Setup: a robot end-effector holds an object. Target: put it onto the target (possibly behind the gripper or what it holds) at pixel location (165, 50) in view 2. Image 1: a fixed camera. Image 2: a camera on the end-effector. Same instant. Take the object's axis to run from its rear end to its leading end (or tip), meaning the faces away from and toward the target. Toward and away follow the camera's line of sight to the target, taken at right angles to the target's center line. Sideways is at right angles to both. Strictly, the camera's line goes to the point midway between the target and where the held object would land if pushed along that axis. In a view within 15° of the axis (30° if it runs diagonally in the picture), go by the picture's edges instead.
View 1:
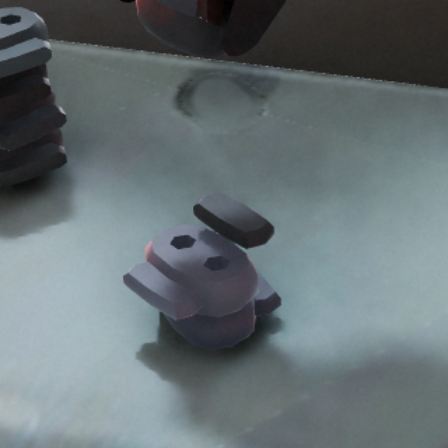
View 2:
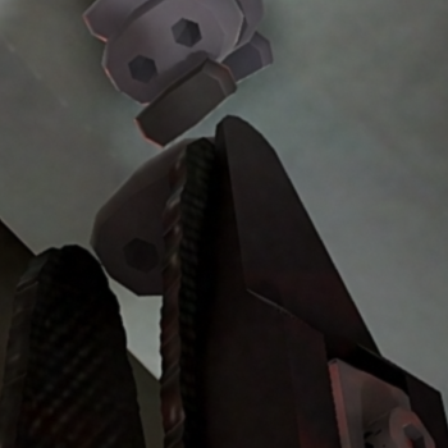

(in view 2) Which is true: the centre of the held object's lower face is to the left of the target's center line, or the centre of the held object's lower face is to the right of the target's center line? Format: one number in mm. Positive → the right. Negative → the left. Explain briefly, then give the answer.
Leading end at [187, 200], target at [165, 50]
Gap along the axis ≈ 34.8 mm
Pushed straight on, it lands at [255, 65]
Its miss has a component of 85.6 px to the right
Scale that way ≈ 7.26 px/mm
Offset = 85.6 / 7.26 = 11.8 mm
So: 11.8
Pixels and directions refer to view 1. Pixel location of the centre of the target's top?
[199, 252]
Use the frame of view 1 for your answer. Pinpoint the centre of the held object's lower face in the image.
[195, 32]
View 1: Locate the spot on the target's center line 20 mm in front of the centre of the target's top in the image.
[190, 150]
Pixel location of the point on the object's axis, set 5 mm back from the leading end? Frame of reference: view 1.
[193, 4]
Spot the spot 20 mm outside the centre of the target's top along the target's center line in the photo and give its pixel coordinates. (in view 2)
[120, 119]
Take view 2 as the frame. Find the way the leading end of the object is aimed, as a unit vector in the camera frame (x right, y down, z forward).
[0.26, -0.32, 0.91]
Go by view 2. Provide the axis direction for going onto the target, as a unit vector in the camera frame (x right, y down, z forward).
[0.24, -0.31, 0.92]
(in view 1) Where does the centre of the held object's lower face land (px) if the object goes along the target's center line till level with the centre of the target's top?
[210, 210]
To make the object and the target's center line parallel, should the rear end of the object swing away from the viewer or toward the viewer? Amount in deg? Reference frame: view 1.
away, 1°
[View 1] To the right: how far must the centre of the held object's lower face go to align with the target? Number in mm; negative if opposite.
-2.4
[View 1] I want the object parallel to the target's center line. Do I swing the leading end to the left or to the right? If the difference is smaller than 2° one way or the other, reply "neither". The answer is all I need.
neither
